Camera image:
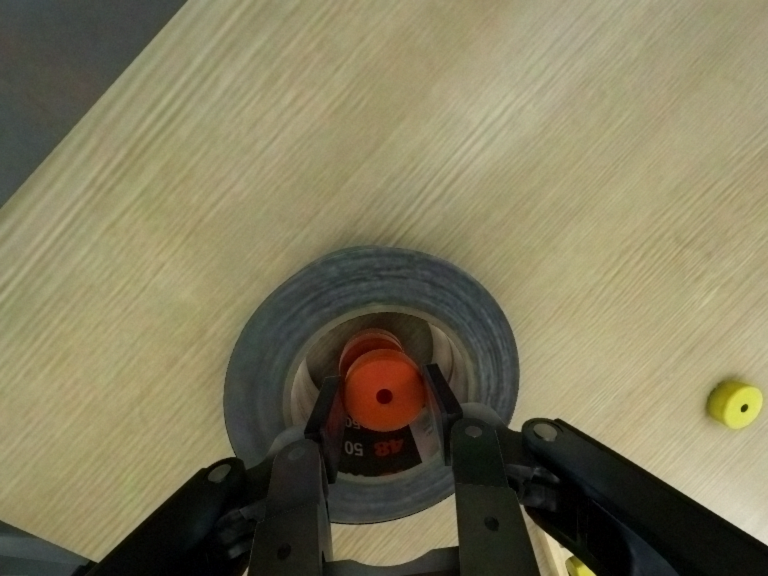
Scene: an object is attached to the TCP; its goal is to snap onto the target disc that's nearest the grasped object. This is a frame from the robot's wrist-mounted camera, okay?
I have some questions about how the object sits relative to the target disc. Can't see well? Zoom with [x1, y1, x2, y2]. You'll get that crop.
[310, 310, 470, 470]
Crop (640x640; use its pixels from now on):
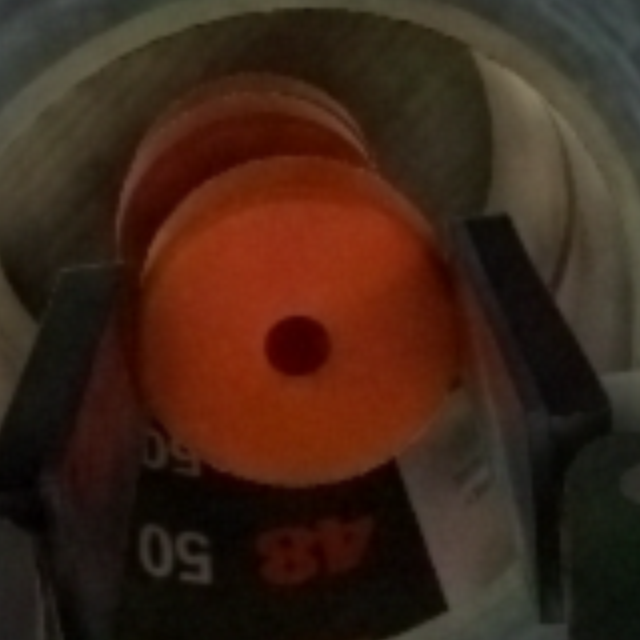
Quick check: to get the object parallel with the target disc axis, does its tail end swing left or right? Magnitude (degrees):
8° right
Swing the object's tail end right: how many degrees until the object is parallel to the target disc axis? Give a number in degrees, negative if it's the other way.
8
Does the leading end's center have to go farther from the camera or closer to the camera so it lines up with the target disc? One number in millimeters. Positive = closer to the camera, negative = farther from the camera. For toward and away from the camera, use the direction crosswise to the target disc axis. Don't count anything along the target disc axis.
1
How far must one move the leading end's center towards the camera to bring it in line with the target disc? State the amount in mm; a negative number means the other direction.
1
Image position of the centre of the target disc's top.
x=258, y=248
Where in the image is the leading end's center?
x=295, y=295
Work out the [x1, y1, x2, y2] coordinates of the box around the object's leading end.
[141, 151, 448, 431]
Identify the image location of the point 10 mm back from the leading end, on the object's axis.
x=297, y=344
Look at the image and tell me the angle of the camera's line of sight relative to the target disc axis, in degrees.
29
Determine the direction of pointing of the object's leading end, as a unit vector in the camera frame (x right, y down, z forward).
[-0.02, -0.19, 0.98]
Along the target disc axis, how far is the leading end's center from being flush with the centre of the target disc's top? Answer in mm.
12 mm
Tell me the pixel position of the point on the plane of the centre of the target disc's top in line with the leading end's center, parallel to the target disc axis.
x=281, y=247
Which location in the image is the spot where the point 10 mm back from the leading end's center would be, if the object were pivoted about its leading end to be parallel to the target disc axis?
x=309, y=343
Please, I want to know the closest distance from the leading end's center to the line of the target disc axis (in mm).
3
